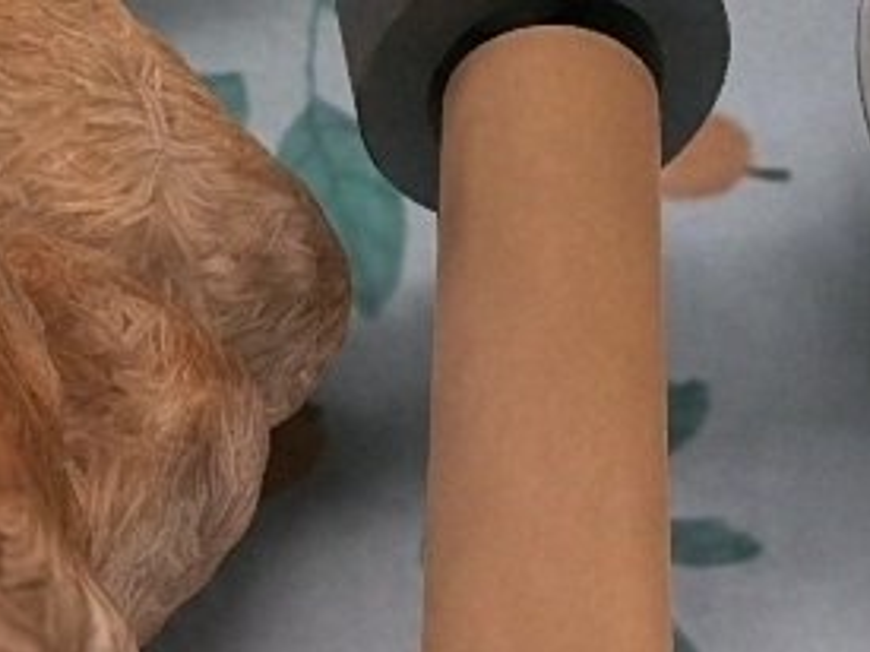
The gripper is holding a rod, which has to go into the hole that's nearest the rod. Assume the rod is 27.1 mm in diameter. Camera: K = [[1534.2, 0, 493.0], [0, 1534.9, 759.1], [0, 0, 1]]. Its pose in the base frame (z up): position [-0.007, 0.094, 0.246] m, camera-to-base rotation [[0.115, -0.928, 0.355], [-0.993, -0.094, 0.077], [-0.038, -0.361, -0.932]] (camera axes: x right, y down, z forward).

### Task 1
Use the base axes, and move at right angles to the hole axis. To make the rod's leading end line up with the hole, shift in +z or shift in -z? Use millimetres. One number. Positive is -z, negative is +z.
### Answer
+2.7
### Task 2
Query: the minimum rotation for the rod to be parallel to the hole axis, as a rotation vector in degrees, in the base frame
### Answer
[0, 0, 12]
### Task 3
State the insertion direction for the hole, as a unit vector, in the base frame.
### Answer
[0.96, 0.29, 0.00]
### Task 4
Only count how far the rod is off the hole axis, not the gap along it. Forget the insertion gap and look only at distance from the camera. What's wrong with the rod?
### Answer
Too close to the camera.
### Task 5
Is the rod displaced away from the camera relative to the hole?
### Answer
No
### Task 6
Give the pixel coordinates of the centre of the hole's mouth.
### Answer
(545, 94)
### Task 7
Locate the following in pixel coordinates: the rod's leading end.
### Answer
(550, 105)
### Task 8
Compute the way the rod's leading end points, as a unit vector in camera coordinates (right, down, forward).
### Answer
[0.02, -0.93, 0.36]
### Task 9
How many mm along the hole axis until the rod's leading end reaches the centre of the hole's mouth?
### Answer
4.6 mm
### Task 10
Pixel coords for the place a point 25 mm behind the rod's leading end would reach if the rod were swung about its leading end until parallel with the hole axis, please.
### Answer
(591, 263)
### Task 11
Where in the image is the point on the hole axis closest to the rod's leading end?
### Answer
(552, 121)
